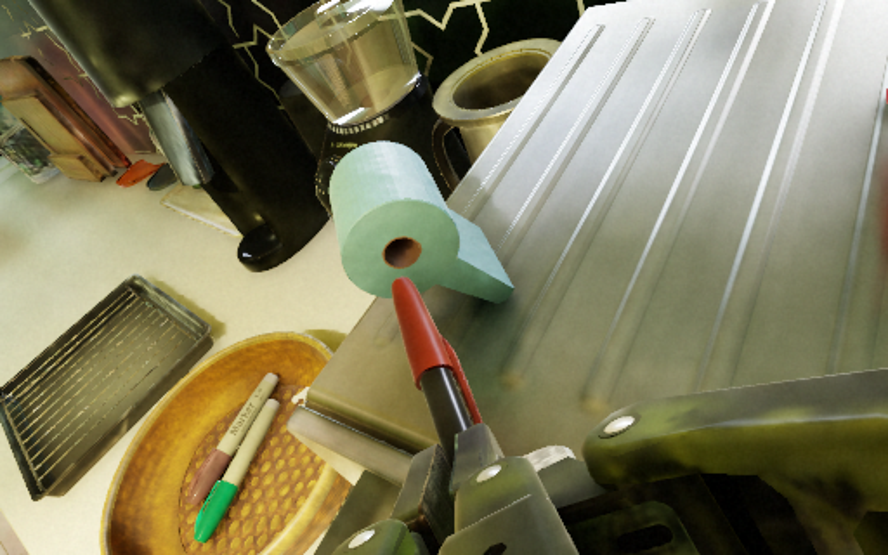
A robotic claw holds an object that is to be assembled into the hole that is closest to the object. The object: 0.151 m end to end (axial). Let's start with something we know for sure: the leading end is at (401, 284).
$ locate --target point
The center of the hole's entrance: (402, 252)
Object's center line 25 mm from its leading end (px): (423, 344)
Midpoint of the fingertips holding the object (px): (472, 479)
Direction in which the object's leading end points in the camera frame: [-0.29, -0.65, 0.70]
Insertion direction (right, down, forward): [-0.25, -0.60, 0.76]
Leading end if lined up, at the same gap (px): (410, 276)
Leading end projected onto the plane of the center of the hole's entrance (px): (393, 259)
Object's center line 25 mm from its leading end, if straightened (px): (419, 340)
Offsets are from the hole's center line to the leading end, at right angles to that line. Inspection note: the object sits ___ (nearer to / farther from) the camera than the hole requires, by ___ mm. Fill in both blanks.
Farther from, 1.7 mm
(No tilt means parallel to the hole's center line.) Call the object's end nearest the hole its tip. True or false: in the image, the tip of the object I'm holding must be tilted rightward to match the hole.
True
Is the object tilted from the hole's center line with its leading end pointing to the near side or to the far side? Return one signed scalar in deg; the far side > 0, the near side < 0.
-4
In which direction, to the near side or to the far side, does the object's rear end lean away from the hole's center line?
Far side
